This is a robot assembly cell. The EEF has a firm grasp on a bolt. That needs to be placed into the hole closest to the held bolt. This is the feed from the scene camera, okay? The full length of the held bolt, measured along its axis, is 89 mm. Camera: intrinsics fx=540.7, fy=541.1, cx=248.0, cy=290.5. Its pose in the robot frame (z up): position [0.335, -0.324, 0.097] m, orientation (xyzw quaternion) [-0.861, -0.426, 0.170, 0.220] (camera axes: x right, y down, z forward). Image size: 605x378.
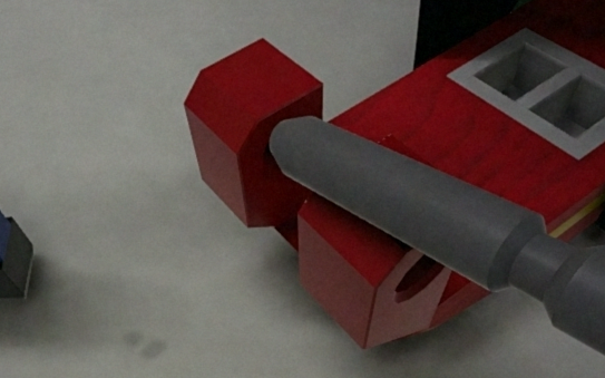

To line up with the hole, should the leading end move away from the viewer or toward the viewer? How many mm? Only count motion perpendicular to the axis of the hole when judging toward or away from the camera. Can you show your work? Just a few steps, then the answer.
Leading end at (283,138), hole at (287,150)
Gap along the axis ≈ 5.8 mm
Pushed straight in, it lands at (257,115)
Its miss has a component of 45.8 px toward the viewer
Scale that way ≈ 4.18 px/mm
Offset = 45.8 / 4.18 = 11.0 mm
So: away, 11.0 mm
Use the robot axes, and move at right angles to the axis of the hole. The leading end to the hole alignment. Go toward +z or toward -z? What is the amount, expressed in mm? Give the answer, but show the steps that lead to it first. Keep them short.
Move toward the bottom of the picture ≈ 0.9 mm, along [-0.01, -0.86, -0.51]
Move away from the viewer ≈ 11.0 mm, along [-0.02, 0.51, -0.86]
z: 0.9 × -0.51 + 11.0 × -0.86 = -9.9 mm
So: -z, 9.9 mm
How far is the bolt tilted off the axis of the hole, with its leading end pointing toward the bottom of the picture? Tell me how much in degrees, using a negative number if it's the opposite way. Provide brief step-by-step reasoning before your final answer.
Leading end at (283,138)
30 mm back along its center line: (476,234)
If it were straight, that would be at (454,290)
The difference has a component of 53.6 px toward the top of the picture
At about 10.3 px/mm, that's 53.6 / 10.3 = 5.2 mm
Its rear end leans asin(5.2 / 30) = 10° that way, so its leading end points toward the bottom of the picture
So: 10
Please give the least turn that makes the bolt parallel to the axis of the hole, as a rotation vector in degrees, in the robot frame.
[0, 14, -3]
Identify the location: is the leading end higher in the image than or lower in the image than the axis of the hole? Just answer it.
higher
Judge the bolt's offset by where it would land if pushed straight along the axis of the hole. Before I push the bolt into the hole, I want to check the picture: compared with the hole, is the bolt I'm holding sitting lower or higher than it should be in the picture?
higher
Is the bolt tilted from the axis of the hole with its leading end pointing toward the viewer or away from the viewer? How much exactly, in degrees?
away, 11°
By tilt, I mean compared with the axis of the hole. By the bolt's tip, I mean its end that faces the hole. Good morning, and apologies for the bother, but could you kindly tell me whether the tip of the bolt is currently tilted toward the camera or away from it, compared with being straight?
Away
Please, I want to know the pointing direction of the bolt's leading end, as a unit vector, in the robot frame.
[-0.97, -0.05, -0.23]
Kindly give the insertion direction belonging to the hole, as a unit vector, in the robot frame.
[-1.00, 0.00, 0.02]
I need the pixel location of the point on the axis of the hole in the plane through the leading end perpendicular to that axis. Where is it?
(311,172)
